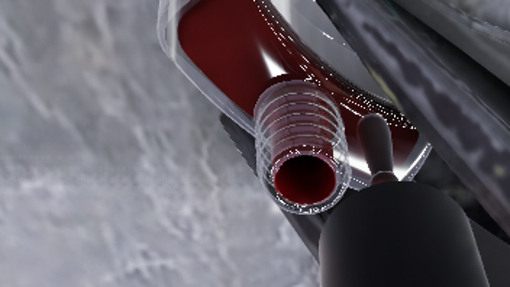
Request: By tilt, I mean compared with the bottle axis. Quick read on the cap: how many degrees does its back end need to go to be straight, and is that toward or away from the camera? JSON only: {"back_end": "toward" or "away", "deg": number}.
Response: {"back_end": "away", "deg": 6.1}
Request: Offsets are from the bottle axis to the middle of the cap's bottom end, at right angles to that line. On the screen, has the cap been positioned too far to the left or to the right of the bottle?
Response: It has been positioned too far to the right.
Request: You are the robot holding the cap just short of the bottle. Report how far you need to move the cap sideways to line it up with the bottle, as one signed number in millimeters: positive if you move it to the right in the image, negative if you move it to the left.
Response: -8.9 mm
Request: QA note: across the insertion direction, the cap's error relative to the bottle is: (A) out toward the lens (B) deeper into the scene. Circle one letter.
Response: A
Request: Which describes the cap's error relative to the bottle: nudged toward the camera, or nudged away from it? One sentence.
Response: It's nudged toward the camera.
